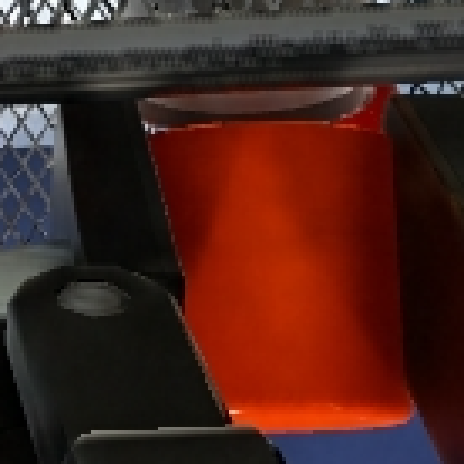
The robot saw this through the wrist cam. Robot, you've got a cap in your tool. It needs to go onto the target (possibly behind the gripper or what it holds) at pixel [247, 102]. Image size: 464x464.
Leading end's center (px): (248, 151)
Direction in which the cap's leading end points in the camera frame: [0.00, -0.97, 0.23]
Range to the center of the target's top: 17.7 cm
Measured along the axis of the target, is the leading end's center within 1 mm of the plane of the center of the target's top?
No
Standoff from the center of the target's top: 5.4 mm
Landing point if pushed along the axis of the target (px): (246, 97)
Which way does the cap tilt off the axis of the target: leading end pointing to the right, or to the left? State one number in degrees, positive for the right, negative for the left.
0.1
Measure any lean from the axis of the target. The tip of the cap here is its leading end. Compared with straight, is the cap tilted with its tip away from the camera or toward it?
It's tilted with its tip toward the camera.
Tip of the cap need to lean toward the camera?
No
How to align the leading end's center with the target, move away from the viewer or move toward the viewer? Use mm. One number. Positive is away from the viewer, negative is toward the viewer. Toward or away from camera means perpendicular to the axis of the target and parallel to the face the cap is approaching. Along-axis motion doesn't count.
1.7
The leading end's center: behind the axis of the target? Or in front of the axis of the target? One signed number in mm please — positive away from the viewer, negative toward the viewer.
-1.7
